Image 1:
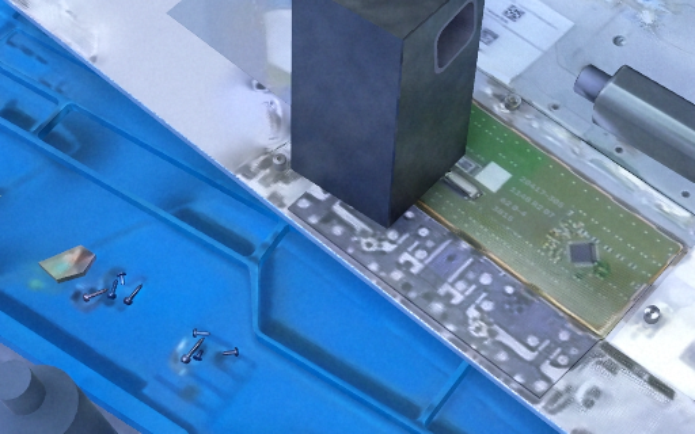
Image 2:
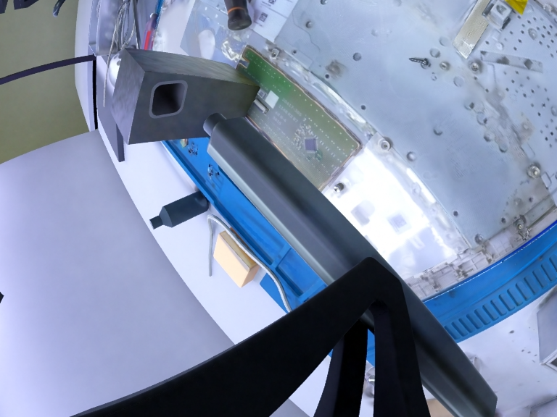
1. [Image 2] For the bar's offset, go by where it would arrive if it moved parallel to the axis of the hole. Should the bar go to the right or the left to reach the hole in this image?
The left

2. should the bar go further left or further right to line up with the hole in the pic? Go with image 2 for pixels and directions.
further left

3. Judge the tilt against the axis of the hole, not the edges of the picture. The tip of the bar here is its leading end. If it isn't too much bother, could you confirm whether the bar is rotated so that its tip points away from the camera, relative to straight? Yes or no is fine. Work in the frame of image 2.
No

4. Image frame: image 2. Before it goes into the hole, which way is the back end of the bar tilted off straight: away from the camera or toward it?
The back end is tilted 2° away from the camera.

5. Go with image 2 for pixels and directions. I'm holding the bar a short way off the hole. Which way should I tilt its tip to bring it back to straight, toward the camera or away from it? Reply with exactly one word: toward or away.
away

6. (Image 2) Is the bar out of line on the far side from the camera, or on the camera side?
On the camera side, 5.7 mm.
